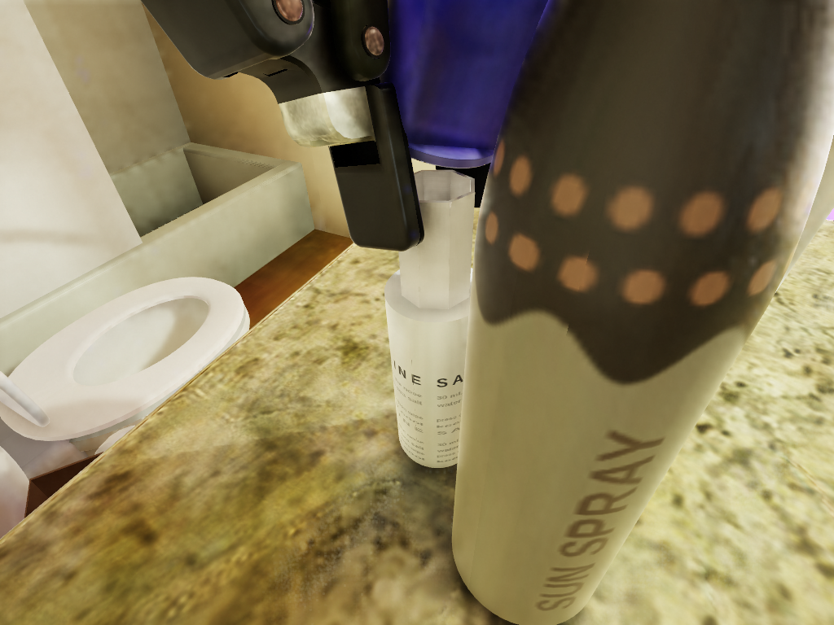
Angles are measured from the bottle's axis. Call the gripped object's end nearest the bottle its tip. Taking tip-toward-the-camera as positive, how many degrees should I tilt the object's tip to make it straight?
7 degrees
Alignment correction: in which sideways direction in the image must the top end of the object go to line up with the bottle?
Left
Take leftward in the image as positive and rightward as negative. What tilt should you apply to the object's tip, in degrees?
-14°
